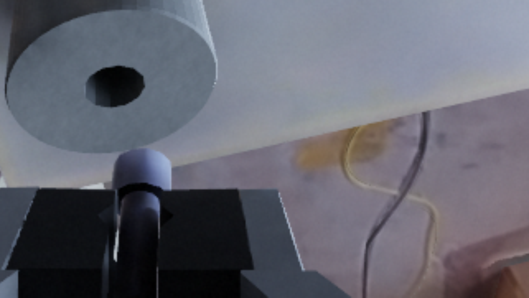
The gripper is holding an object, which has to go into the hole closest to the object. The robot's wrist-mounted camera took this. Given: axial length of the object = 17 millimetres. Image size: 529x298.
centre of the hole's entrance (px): (114, 87)
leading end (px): (142, 167)
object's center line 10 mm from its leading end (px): (138, 243)
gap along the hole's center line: 15.4 mm
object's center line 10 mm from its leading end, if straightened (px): (150, 245)
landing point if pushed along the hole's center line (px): (133, 75)

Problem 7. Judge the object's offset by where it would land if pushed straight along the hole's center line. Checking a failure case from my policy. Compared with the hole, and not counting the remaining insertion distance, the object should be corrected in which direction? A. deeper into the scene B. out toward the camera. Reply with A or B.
A

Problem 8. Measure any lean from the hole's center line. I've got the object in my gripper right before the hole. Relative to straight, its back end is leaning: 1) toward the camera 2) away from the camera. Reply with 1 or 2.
1

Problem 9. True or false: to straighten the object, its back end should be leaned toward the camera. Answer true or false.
false

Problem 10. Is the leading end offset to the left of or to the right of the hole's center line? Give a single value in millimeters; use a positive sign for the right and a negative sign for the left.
3.1

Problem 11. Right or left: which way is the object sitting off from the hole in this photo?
right

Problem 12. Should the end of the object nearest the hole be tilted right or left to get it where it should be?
left

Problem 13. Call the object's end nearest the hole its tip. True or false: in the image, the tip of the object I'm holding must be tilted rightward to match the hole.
False
